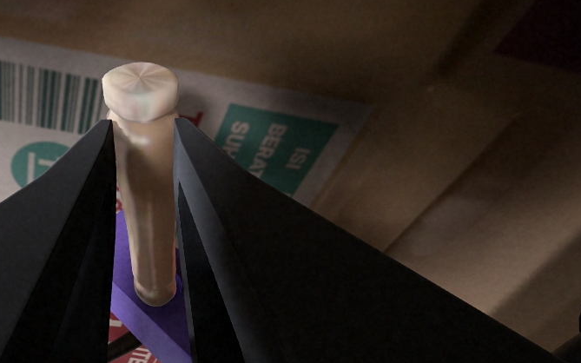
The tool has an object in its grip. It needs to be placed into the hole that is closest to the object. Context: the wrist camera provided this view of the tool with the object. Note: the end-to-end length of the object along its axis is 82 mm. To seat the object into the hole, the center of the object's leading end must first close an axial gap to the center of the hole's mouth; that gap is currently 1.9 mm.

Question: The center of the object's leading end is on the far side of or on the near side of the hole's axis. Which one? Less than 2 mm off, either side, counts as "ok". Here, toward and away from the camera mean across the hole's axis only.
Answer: Near side
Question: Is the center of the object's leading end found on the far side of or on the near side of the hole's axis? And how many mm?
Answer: Near side, 3 mm
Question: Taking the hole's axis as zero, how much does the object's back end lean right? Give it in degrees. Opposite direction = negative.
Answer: 1.2
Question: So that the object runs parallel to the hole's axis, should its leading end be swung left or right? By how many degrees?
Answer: Right, 1.2 degrees
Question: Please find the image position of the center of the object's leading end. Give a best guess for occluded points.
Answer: [155, 287]
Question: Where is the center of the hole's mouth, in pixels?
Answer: [160, 283]
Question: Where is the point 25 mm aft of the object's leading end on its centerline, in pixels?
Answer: [151, 243]
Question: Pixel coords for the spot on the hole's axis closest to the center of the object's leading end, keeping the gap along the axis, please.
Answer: [160, 280]
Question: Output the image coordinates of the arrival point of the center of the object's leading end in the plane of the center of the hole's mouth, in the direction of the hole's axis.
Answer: [155, 290]
